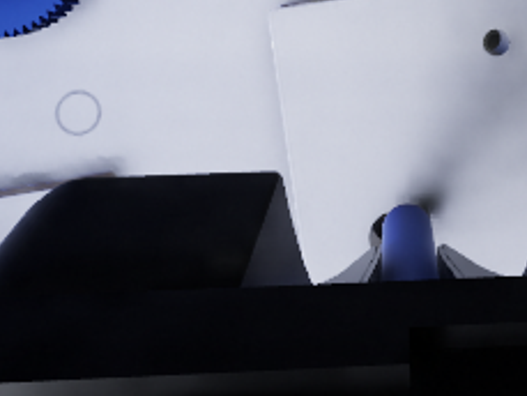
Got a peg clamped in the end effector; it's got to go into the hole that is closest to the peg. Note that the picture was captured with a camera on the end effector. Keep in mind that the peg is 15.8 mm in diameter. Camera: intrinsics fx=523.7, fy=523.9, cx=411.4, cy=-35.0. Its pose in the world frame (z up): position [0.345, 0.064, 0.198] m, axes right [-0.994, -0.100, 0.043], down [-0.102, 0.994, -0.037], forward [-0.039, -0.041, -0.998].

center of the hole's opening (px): (394, 237)
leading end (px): (407, 228)
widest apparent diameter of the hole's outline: 52 px
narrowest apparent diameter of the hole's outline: 49 px
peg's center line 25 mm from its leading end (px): (409, 270)
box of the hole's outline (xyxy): [369, 211, 419, 263]
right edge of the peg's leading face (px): (431, 226)
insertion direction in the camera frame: [-0.04, 0.04, 1.00]
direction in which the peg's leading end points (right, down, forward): [-0.03, 0.04, 1.00]
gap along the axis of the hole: 7.1 mm
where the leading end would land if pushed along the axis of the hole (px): (406, 218)
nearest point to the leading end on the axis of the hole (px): (394, 248)
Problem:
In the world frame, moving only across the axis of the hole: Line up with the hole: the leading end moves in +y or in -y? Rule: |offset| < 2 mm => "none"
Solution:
+y
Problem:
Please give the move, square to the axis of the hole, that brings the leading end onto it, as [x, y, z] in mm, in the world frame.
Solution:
[3.4, 6.6, 0.0]
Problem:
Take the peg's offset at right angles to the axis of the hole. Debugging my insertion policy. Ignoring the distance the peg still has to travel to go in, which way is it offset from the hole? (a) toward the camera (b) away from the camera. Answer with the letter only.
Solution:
a
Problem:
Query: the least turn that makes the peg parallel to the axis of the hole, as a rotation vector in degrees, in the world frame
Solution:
[0, -1, 0]
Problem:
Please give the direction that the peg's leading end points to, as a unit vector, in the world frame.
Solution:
[-0.01, 0.01, -1.00]
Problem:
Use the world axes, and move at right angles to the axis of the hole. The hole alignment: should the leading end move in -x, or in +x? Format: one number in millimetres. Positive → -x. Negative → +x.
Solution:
-3.4
